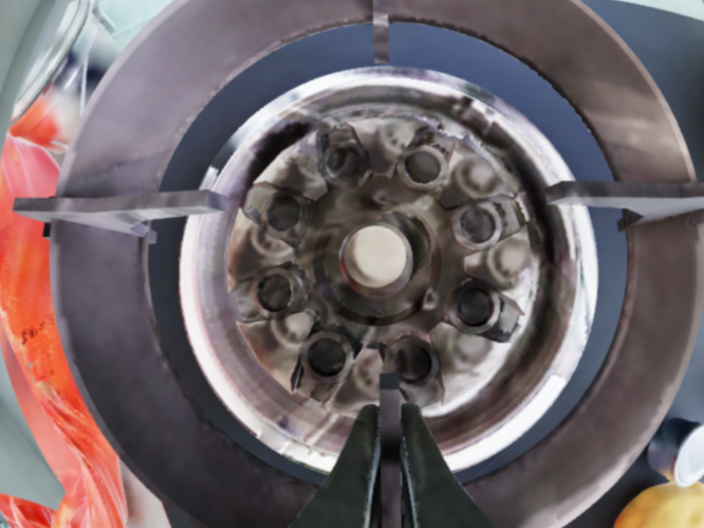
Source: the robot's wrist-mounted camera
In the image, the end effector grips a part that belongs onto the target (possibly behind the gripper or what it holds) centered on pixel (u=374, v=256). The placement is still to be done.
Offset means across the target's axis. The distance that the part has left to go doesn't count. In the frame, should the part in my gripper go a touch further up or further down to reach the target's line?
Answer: down

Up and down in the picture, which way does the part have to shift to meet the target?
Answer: Down

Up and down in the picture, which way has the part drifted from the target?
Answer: Up

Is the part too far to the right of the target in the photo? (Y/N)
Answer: Y

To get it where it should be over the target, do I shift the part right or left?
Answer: left

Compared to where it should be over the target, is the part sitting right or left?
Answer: right
